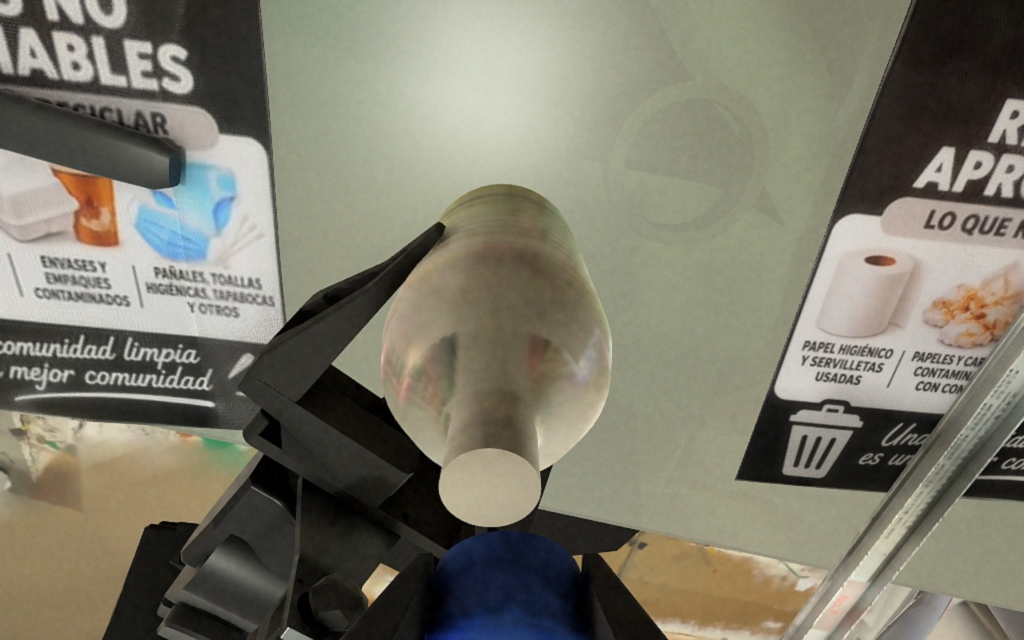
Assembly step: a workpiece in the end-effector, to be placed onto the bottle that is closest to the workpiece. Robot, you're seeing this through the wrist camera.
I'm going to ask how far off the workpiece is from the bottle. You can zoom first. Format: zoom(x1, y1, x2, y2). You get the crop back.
zoom(380, 330, 690, 640)
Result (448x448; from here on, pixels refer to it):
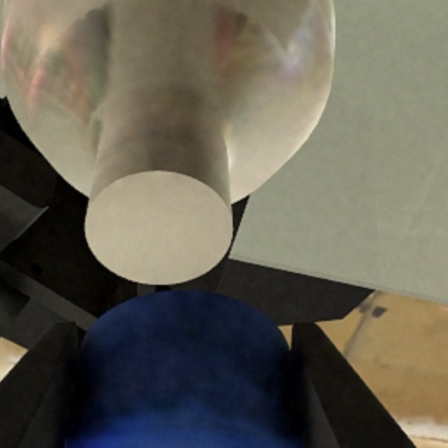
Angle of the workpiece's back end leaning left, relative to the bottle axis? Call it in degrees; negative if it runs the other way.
-0.1
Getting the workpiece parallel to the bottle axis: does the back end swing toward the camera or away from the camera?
toward
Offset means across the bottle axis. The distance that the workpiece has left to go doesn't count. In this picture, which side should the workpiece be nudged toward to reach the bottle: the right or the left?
It should be nudged toward the left.
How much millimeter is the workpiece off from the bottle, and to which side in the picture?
4.5 mm to the right
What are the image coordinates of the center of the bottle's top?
(158,230)
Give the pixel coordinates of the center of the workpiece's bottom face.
(184,364)
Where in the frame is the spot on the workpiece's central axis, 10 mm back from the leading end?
(184,439)
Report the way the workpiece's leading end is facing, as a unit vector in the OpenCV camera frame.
[0.00, -0.45, 0.89]
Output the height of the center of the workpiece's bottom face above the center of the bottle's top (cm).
2.46 cm
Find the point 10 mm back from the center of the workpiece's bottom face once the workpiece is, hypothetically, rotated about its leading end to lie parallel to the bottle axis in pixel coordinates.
(184,437)
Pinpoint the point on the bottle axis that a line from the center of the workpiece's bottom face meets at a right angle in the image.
(151,363)
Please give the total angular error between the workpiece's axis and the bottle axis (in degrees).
1.9°
